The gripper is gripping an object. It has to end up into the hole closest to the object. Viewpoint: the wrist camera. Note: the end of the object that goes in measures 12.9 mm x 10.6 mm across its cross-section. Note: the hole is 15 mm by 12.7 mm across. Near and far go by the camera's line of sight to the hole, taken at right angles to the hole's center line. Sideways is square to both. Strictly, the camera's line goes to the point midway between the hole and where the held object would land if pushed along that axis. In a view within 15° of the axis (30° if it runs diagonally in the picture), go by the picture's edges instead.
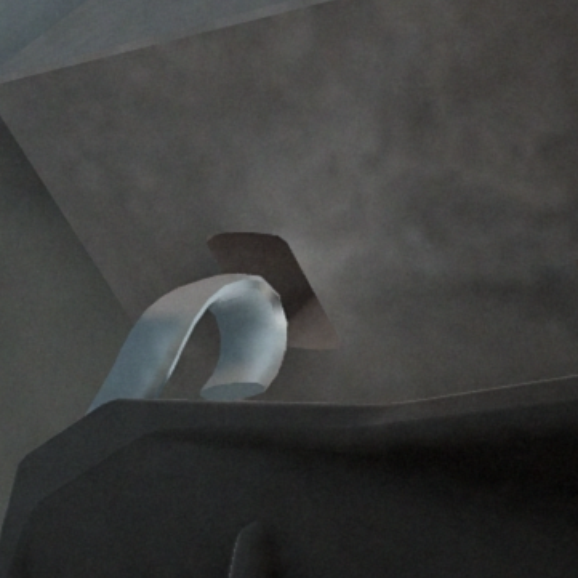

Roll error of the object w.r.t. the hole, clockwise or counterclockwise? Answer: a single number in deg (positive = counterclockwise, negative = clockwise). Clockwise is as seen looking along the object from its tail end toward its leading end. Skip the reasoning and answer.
8.1

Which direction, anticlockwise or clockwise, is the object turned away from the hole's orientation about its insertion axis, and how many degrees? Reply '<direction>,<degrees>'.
anticlockwise,8.1

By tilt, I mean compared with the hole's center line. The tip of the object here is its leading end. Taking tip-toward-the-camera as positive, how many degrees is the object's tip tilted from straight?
-2.3 degrees

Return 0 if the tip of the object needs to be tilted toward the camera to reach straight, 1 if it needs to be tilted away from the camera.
0

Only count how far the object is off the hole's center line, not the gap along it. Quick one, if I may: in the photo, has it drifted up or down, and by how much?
Up, 2.3 mm

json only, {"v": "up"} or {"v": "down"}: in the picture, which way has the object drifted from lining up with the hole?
{"v": "up"}

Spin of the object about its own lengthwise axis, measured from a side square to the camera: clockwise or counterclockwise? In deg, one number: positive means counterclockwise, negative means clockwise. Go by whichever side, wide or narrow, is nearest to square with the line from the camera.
-27.5

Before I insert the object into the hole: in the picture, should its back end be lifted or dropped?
Lifted

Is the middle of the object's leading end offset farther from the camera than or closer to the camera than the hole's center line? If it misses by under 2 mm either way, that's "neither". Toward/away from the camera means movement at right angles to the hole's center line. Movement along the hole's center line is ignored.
farther

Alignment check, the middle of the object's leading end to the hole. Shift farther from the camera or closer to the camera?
closer

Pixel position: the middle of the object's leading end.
(242, 290)

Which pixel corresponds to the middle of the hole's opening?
(272, 291)

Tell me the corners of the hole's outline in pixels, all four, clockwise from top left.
(200, 232), (281, 231), (347, 352), (265, 344)

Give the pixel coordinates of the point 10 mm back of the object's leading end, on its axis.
(199, 364)

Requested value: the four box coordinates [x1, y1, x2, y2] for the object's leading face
[197, 263, 289, 315]

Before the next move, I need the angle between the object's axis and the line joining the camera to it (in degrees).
59.4

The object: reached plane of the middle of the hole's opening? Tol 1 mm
yes

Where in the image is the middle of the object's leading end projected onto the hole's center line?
(268, 295)

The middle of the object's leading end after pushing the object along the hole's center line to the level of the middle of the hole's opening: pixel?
(246, 286)

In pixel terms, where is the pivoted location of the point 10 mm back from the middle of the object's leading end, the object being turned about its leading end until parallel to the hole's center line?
(180, 351)
